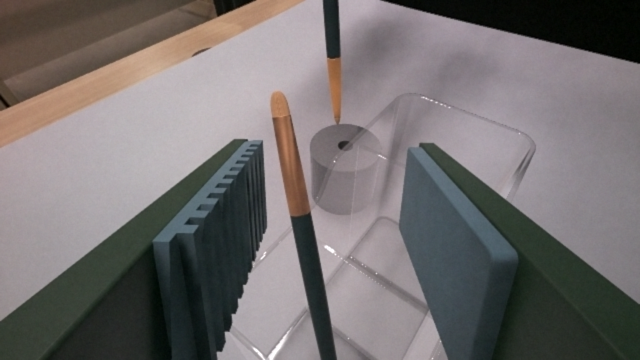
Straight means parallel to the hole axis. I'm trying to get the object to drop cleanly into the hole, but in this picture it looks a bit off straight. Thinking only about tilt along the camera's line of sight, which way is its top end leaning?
Away from the camera
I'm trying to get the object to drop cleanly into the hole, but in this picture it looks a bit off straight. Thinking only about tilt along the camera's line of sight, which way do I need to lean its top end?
Toward the camera
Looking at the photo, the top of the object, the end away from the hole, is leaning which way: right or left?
left
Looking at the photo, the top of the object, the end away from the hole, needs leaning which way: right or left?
right
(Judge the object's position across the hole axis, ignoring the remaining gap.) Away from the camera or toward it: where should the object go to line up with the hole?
Away from it
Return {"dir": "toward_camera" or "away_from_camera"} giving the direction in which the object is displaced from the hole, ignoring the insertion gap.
{"dir": "toward_camera"}
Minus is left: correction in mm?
6 mm
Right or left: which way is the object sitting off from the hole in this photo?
left
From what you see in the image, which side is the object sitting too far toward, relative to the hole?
The left
